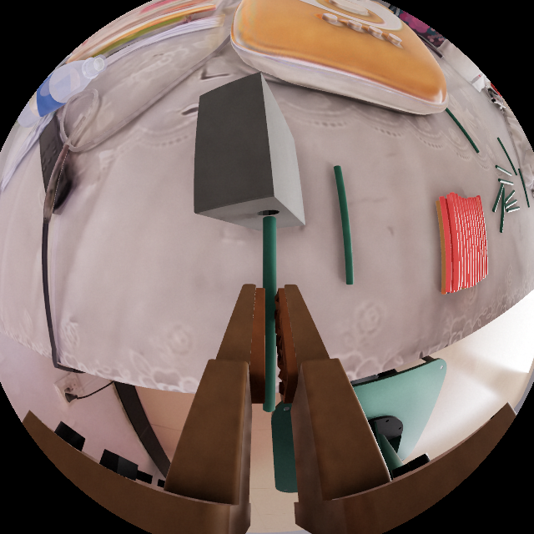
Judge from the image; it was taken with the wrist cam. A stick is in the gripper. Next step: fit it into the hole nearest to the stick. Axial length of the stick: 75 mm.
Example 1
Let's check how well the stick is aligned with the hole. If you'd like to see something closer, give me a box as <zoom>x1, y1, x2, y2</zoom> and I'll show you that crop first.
<zoom>210, 180, 310, 280</zoom>
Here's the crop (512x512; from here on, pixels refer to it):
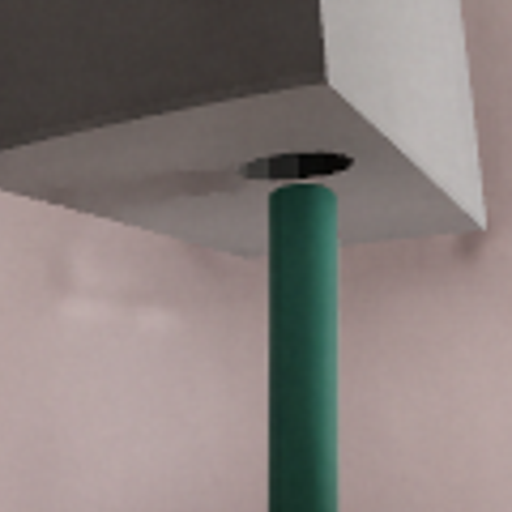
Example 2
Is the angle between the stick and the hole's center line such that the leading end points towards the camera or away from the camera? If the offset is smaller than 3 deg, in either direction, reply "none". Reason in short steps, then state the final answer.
If it were straight, the stick would be seen about 78° from end-on
It's seen about 71° from end-on
Its tail end leans 78 - 71 = 7° towards the camera, so its leading end points away from the camera
=> Away
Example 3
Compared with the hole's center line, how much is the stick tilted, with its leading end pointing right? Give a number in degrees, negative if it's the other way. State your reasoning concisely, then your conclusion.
Leading end at (302, 192)
20 mm back along its center line: (302, 470)
If it were straight, that would be at (325, 469)
The difference has a component of 22.6 px left
At about 14.29 px/mm, that's 22.6 / 14.29 = 1.6 mm
Its tail end leans asin(1.6 / 20) = 5° that way, so its leading end points right
=> 5
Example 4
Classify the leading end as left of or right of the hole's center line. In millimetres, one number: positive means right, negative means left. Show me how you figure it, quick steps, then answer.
Leading end at (302, 192), hole at (295, 167)
Gap along the axis ≈ 1.9 mm
Pushed straight in, it lands at (300, 166)
Its miss has a component of 5.5 px right
Scale that way ≈ 13.86 px/mm
Offset = 5.5 / 13.86 = 0.4 mm
=> 0.4
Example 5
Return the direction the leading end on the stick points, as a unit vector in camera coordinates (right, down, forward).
[0.00, -1.00, 0.08]
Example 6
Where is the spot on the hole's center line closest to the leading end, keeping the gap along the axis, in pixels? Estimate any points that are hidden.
(297, 192)
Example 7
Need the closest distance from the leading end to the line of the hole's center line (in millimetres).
0.4
